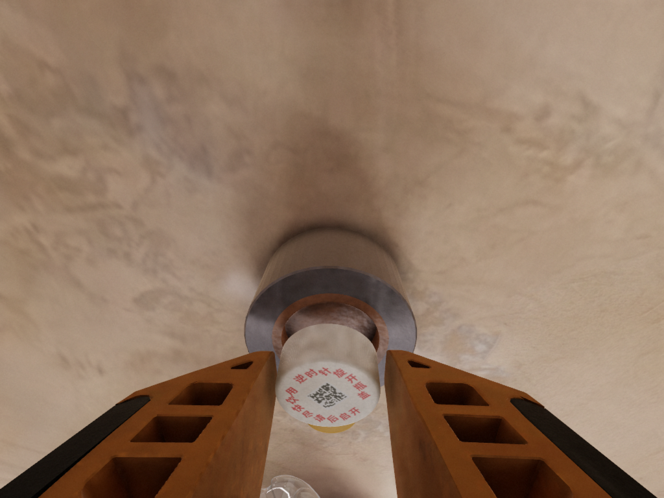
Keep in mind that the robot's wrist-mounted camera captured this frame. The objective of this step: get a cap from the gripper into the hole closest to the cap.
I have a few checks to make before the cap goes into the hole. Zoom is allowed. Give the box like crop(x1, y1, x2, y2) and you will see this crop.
crop(220, 230, 410, 420)
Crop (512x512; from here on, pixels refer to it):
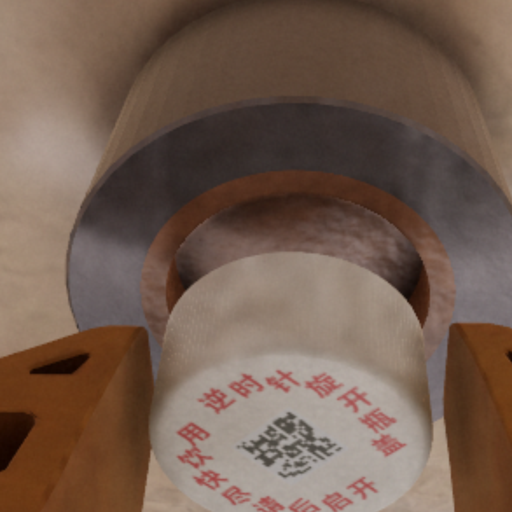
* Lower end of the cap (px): (294, 349)
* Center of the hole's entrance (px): (297, 300)
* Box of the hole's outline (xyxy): [165, 192, 429, 393]
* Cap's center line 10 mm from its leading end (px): (290, 423)
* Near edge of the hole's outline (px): (301, 192)
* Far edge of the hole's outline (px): (294, 393)
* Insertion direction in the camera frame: [0.02, -0.44, 0.90]
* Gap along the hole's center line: 9.7 mm
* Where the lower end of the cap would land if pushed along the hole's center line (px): (296, 291)
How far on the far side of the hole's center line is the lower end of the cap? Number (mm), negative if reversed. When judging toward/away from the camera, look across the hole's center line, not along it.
-1.6
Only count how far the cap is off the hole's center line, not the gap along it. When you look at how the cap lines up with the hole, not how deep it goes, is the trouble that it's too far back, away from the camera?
No
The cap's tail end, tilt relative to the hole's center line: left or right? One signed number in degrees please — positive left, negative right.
0
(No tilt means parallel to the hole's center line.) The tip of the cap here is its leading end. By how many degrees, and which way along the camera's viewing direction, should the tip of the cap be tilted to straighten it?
2° away from the camera
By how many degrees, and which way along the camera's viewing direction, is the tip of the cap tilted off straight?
2° toward the camera
